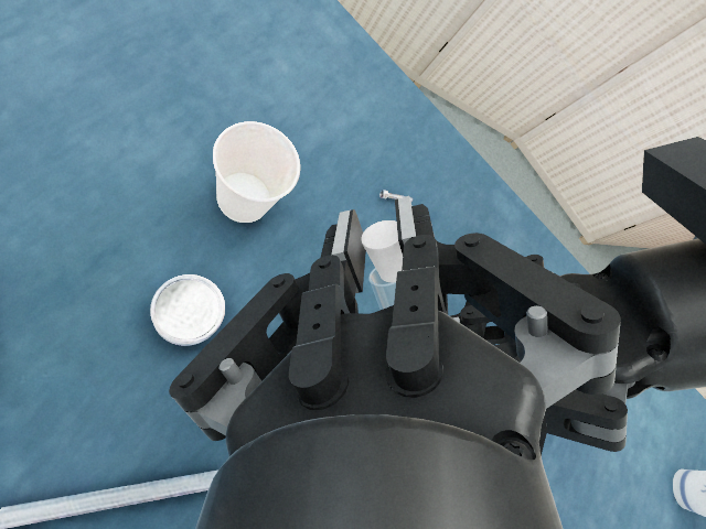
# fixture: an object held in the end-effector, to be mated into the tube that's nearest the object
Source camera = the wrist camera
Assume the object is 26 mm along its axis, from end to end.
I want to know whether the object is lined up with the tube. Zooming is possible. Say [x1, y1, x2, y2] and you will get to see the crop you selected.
[340, 210, 460, 330]
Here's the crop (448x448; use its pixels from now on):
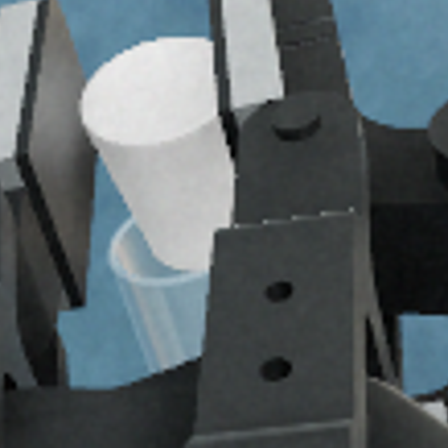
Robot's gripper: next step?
Tilt the object's rear end 9 deg farther from the camera, pivoting on its leading end. Move the object 4 mm left and 8 mm farther from the camera. Then slide it straight in.
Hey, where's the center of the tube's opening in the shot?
(177, 234)
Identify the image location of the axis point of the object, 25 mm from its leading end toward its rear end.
(160, 94)
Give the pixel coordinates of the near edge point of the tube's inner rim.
(189, 270)
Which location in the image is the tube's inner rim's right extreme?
(240, 213)
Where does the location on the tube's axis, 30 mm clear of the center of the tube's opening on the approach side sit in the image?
(118, 53)
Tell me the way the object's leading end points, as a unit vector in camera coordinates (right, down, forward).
[0.29, 0.71, 0.64]
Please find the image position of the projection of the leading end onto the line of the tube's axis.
(170, 211)
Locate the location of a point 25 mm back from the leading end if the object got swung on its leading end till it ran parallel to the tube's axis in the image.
(155, 78)
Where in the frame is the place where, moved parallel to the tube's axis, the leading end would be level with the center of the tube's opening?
(212, 257)
